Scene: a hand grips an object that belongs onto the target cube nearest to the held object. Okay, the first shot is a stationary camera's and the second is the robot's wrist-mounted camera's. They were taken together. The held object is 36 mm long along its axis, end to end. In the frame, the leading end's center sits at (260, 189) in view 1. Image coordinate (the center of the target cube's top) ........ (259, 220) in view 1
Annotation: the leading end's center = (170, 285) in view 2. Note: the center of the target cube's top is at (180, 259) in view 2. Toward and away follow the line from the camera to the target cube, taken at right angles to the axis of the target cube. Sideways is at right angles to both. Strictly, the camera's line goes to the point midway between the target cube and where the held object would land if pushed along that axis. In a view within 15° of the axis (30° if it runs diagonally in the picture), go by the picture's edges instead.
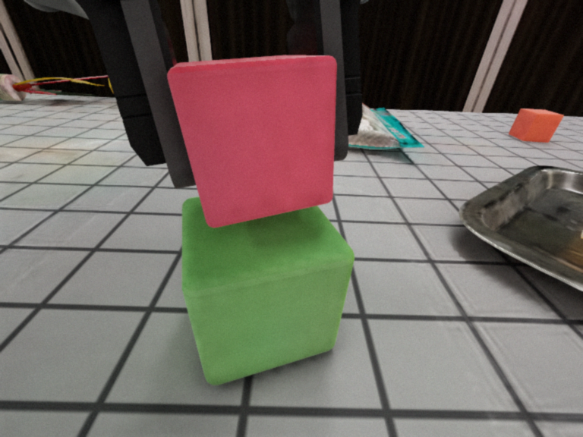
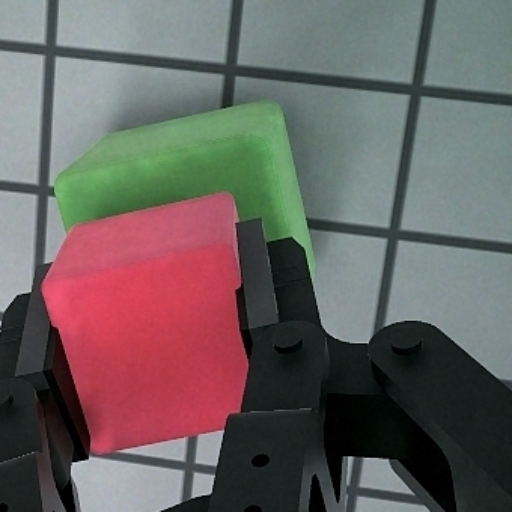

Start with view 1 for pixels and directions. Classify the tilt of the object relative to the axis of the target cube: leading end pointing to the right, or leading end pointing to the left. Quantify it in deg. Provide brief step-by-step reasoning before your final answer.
Leading end at (260, 189)
30 mm back along its center line: (247, 87)
If it were straight, that would be at (258, 87)
The difference has a component of 11.1 px to the left
At about 3.85 px/mm, that's 11.1 / 3.85 = 2.9 mm
Its back end leans asin(2.9 / 30) = 6° that way, so its leading end points to the right
Final answer: 6° right
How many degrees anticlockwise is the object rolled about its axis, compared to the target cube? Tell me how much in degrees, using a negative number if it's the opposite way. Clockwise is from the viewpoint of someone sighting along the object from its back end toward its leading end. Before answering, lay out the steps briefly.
Across its leading end, its midline runs from (204, 200) to (311, 180)
Matched to the target cube, that would run from (204, 200) to (311, 180)
So it's rolled about 0°
Final answer: 0
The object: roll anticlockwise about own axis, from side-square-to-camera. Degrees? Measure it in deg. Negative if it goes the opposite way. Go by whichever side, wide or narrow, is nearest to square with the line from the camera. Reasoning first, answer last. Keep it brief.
Across its leading end, its midline runs from (204, 200) to (311, 180)
Square to the camera, that would run from (205, 196) to (313, 183)
So it's rolled about 9° anticlockwise
Final answer: 9
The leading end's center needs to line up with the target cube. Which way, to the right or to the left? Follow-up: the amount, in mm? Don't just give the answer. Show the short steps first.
Leading end at (260, 189), target cube at (259, 220)
Gap along the axis ≈ 10.1 mm
Pushed straight on, it lands at (261, 216)
Its miss has a component of 2.1 px to the right
Scale that way ≈ 2.96 px/mm
Offset = 2.1 / 2.96 = 0.7 mm
Final answer: 0.7 mm left
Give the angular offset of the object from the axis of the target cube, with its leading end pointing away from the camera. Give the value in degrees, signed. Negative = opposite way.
-1
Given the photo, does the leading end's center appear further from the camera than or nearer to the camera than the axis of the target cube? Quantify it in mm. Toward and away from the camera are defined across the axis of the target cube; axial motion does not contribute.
2.5 mm further
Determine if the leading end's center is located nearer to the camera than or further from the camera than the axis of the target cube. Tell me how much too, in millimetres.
2.5 mm further
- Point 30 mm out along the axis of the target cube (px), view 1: (256, 129)
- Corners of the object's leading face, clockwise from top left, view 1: (202, 178), (294, 162), (334, 204), (208, 231)
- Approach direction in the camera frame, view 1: [-0.04, 0.83, 0.55]
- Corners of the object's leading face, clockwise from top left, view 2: (68, 224), (231, 188), (268, 344), (112, 376)
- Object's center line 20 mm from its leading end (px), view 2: (163, 320)
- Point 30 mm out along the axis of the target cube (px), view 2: (157, 305)
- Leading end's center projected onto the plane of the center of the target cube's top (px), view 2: (177, 270)
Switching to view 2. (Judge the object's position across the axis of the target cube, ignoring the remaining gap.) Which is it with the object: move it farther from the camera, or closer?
Move it closer to the camera, 2.6 mm.
